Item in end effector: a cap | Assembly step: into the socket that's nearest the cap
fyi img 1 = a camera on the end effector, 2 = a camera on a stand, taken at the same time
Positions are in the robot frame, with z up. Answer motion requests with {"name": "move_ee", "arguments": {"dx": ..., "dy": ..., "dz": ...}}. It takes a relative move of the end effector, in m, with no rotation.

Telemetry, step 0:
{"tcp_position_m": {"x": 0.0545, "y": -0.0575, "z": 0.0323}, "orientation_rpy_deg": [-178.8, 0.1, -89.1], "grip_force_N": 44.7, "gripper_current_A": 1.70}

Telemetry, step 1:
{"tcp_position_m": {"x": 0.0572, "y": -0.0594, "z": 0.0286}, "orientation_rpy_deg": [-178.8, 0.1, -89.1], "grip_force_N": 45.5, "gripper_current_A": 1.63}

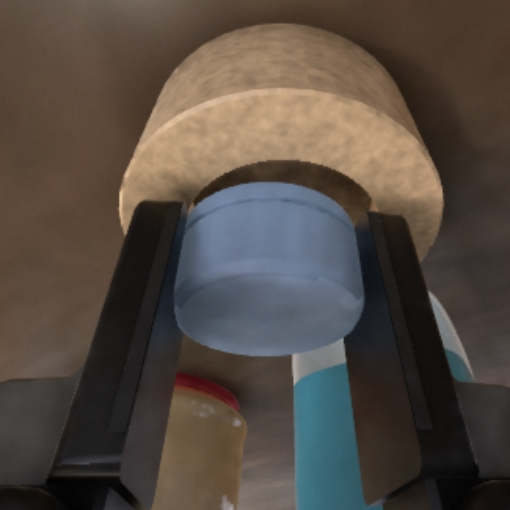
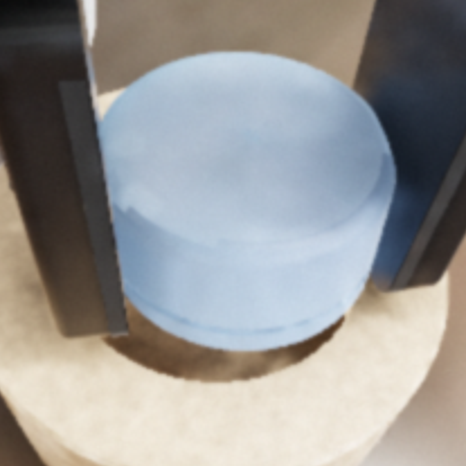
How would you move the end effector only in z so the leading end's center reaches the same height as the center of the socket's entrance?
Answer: {"name": "move_ee", "arguments": {"dx": 0.0000, "dy": 0.0000, "dz": -0.0022}}

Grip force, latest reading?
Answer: 45.5 N

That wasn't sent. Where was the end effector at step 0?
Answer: {"x": 0.0545, "y": -0.0575, "z": 0.0323}

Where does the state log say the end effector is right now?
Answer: {"x": 0.0572, "y": -0.0594, "z": 0.0286}
